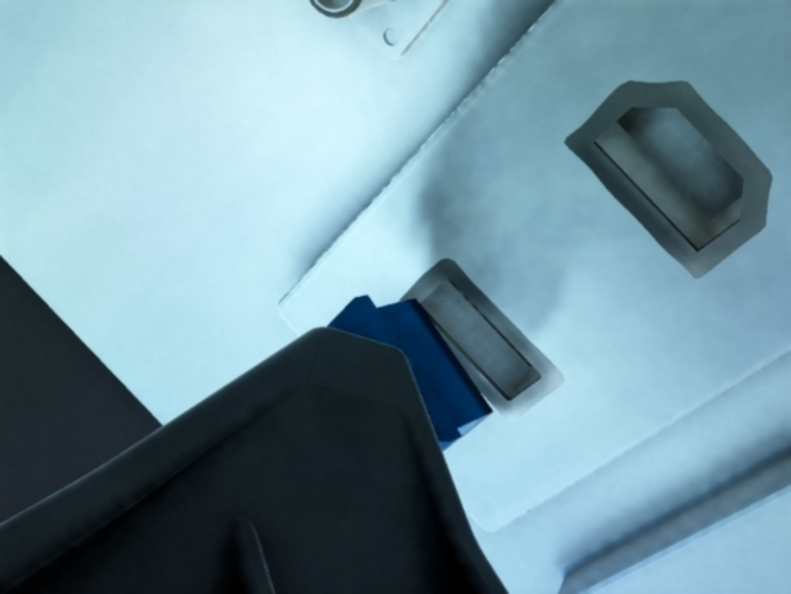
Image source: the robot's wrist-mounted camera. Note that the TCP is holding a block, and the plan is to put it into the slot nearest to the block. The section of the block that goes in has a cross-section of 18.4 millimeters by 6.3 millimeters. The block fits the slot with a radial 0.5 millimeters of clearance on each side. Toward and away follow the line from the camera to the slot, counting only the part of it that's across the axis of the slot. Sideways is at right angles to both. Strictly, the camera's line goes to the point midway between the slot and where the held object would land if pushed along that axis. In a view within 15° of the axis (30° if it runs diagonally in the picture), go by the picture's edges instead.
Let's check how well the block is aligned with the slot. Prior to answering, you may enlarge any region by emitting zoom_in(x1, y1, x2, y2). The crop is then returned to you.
zoom_in(360, 180, 640, 460)
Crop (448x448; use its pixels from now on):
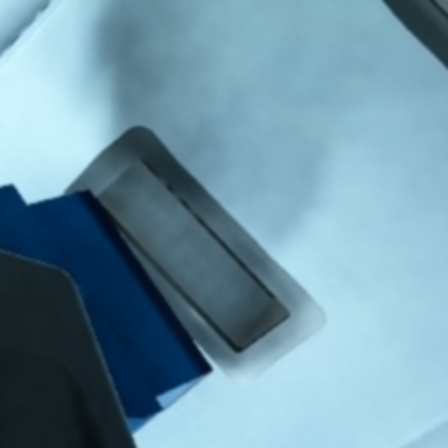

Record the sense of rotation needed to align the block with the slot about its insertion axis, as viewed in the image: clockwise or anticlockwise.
clockwise

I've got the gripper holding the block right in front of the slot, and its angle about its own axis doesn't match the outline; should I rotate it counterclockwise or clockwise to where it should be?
Rotate it 3° clockwise.

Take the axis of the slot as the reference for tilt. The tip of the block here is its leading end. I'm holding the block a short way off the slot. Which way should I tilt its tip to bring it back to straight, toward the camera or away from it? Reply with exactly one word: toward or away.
toward
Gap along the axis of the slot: 0.0113 m
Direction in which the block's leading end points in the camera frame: [0.63, -0.15, 0.76]
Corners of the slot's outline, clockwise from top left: x=90, y=201, x=141, y=154, x=293, y=314, x=237, y=355
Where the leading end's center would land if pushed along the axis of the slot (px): x=175, y=239

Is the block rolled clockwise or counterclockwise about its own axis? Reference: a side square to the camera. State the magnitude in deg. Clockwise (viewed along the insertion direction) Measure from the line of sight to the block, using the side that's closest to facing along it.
Counterclockwise, 18 degrees

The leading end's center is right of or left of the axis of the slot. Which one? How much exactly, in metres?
Left, 0.0020 m

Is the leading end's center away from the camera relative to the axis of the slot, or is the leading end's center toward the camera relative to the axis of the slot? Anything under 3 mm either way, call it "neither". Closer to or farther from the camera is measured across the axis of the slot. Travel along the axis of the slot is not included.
neither

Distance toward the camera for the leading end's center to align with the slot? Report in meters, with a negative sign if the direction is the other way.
-0.0005
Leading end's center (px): x=127, y=298
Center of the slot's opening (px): x=190, y=257
